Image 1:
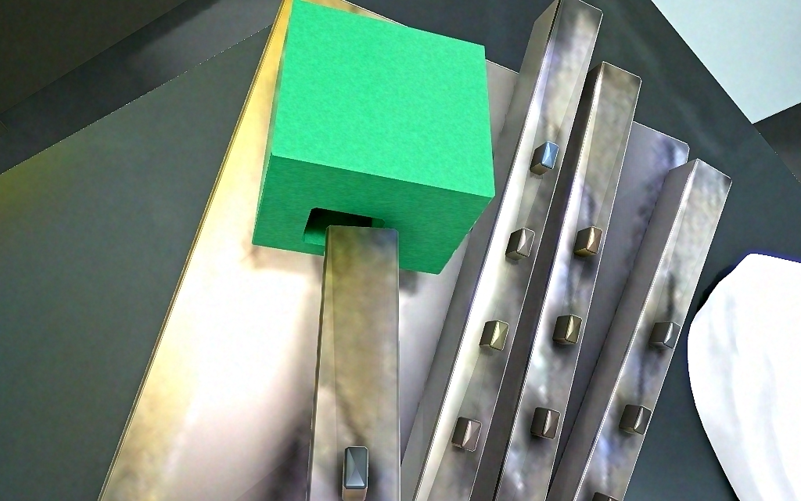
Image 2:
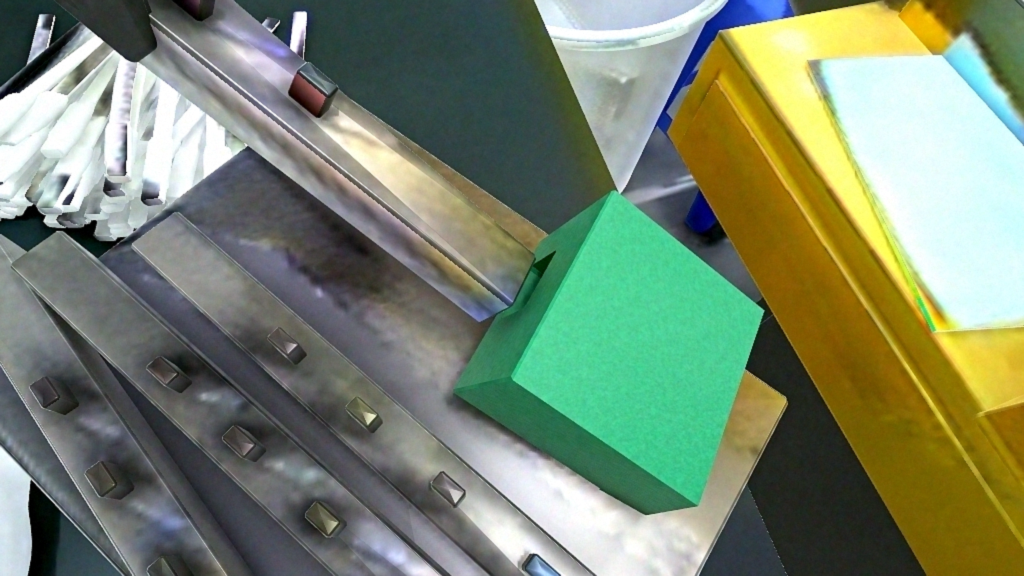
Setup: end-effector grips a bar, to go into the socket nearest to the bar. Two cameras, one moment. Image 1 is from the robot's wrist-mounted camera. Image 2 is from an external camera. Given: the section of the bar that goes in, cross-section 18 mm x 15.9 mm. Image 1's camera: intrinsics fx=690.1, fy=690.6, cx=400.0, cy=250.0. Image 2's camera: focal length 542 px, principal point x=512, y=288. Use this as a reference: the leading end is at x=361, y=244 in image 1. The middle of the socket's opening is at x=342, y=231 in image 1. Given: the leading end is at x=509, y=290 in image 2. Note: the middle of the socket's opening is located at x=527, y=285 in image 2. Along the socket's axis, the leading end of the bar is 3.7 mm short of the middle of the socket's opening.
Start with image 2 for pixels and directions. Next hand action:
Tilt the bar's tail end 3 degrees down in the image and 5 degrees away from the camera, pivoting on its leading end. Turn it 11 degrees clockwise, as seen from its tail end. Move the bar 3.9 mm up in the image and 3.2 mm away from the camera. Then push it straight in.
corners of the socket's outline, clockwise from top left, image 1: x=312, y=206, x=386, y=220, x=369, y=253, x=300, y=241
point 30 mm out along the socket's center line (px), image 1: x=335, y=337
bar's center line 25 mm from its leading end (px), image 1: x=358, y=327
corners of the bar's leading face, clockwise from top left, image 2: x=506, y=276, x=539, y=255, x=514, y=307, x=480, y=325
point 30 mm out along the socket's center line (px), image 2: x=435, y=218
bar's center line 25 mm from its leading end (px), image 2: x=434, y=230
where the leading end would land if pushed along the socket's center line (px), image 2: x=521, y=298
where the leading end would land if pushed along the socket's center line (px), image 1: x=361, y=231
